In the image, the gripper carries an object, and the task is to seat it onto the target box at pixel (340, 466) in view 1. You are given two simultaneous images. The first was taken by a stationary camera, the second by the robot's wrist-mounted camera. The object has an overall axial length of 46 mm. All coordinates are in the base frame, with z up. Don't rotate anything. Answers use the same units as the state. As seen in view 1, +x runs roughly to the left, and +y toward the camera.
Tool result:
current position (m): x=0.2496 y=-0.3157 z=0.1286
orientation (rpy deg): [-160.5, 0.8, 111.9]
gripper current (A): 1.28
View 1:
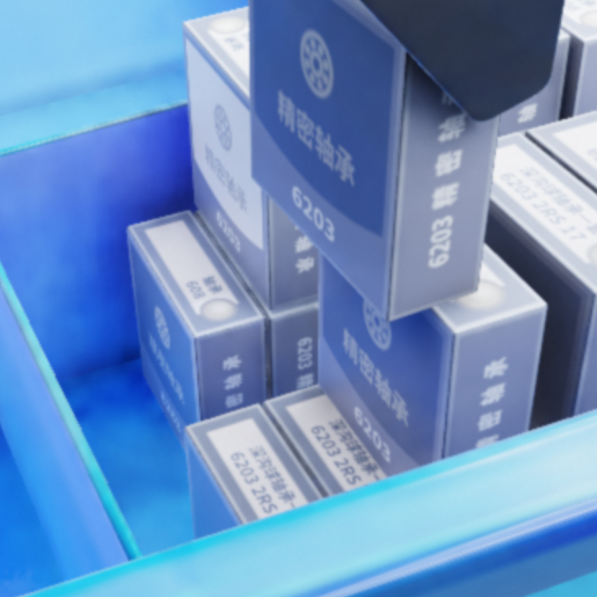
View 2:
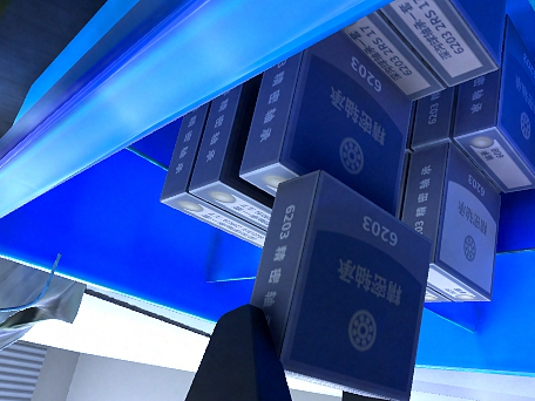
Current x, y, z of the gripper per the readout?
x=0.2496 y=-0.3157 z=0.1286

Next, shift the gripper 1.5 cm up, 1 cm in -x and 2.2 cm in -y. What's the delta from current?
x=-0.0100 y=-0.0220 z=0.0150
